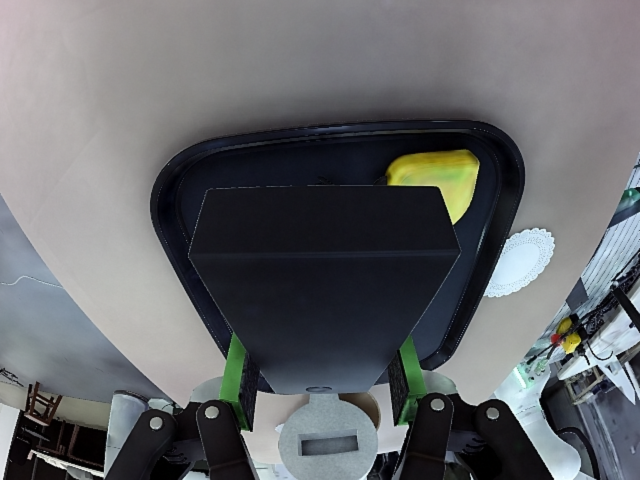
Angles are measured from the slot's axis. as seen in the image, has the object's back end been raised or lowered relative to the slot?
it's been lowered.

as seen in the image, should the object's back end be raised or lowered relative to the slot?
it should be raised.

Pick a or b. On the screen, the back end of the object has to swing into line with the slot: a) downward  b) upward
b

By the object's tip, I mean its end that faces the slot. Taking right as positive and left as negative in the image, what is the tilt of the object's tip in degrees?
-5°

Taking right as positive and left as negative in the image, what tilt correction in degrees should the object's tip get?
5°

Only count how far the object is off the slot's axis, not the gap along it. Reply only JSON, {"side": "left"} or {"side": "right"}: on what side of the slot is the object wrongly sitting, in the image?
{"side": "right"}

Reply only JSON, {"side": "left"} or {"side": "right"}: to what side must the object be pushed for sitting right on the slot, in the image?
{"side": "left"}

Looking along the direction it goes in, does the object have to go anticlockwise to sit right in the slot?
Yes

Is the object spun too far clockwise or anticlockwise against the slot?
clockwise

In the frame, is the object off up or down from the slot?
up

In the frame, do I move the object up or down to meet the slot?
down
